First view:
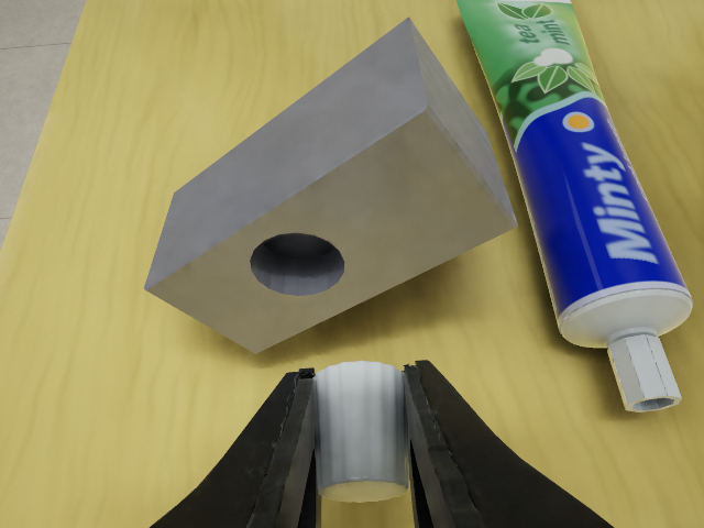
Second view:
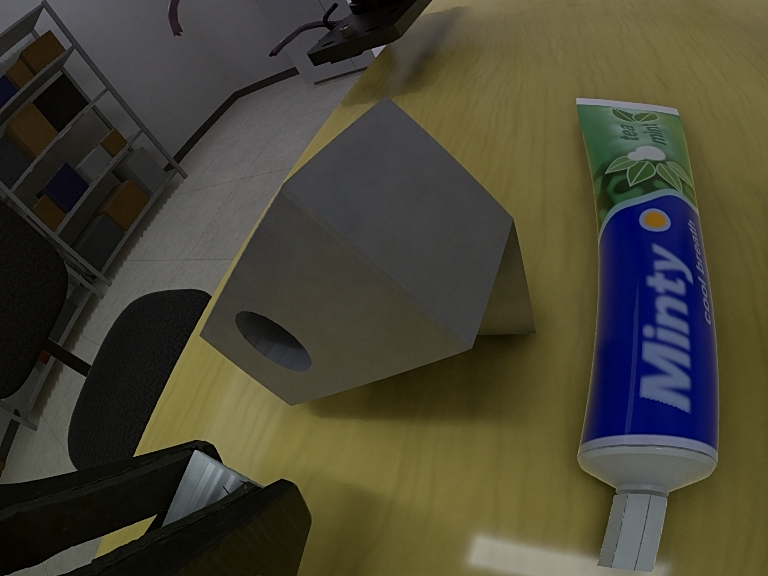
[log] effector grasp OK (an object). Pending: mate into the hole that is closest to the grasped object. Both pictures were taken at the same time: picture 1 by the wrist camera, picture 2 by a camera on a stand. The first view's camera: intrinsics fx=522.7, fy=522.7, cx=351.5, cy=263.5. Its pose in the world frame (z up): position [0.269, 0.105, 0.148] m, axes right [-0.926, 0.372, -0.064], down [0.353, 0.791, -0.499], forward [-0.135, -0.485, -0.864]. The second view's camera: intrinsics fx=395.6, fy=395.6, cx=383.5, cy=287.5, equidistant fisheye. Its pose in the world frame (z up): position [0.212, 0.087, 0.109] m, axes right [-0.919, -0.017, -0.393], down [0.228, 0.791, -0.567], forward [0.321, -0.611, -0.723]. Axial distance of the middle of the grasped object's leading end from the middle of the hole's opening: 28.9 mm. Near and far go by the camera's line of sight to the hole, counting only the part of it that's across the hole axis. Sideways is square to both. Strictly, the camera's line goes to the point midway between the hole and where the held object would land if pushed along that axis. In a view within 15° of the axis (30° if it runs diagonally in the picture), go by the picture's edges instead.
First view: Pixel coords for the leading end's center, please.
(358, 380)

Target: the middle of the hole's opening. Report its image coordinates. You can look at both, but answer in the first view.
(297, 266)

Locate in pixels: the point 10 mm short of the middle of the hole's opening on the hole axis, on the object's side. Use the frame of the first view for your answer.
(295, 302)

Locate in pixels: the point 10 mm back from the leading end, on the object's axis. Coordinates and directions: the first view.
(360, 435)

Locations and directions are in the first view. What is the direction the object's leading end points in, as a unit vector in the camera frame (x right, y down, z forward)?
[-0.03, -0.80, 0.60]

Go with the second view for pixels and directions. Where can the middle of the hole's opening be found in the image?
(272, 343)

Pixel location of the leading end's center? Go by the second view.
(238, 472)

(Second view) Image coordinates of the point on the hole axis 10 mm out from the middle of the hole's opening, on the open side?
(248, 377)

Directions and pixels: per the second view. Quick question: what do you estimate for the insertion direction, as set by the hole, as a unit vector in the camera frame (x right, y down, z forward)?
[0.40, -0.69, 0.61]

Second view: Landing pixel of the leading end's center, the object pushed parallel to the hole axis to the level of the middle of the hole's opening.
(313, 351)

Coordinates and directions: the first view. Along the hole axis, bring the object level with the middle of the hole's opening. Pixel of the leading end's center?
(354, 262)

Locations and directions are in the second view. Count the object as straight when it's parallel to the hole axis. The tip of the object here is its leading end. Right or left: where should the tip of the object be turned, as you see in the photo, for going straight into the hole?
right

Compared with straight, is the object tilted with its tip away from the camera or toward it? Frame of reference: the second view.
It's tilted with its tip toward the camera.

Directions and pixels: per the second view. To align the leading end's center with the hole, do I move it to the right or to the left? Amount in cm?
left, 0.84 cm

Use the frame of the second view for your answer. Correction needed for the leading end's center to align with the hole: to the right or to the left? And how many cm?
left, 0.84 cm

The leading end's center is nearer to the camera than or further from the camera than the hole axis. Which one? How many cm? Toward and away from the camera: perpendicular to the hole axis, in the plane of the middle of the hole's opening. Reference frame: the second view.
nearer, 0.93 cm

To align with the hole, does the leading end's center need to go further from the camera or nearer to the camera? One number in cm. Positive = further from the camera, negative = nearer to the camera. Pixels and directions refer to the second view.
+0.93

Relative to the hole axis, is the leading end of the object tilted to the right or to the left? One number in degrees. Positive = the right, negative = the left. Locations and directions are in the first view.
-0.8
